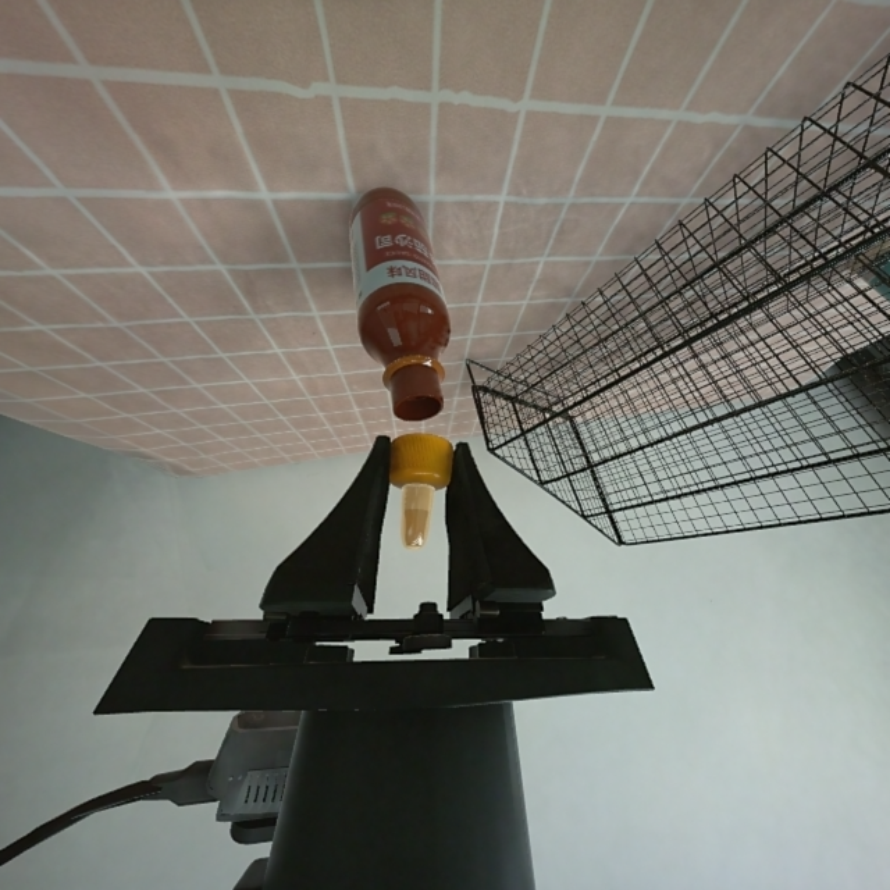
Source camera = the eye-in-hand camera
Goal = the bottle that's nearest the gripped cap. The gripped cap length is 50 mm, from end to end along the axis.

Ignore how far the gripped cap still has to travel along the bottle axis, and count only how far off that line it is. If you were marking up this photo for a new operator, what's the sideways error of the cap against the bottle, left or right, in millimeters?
Left, 1.5 mm
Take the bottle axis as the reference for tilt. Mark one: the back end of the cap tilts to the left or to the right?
left
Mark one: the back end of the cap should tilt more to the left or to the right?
right
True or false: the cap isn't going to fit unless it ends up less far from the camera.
True
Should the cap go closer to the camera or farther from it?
Closer
